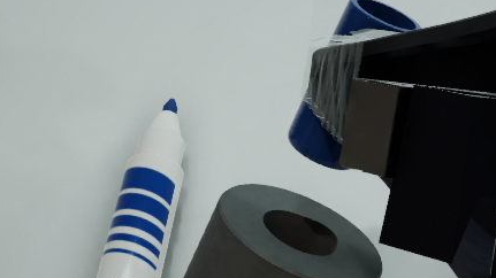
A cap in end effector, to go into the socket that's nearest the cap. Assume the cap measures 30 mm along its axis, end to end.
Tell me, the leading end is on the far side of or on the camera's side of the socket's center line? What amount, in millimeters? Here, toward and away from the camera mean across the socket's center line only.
camera's side, 4.7 mm

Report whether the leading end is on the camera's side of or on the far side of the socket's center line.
camera's side

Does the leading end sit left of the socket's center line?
yes

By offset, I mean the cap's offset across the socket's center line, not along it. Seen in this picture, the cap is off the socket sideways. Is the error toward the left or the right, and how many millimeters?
Toward the left, 3.3 mm

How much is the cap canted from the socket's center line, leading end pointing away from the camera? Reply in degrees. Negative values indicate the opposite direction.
0
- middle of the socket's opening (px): (302, 232)
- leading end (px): (323, 151)
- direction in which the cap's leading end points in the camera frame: [-0.40, 0.84, 0.36]
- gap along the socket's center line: 19.7 mm
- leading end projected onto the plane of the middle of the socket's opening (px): (283, 233)
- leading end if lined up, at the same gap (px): (342, 151)
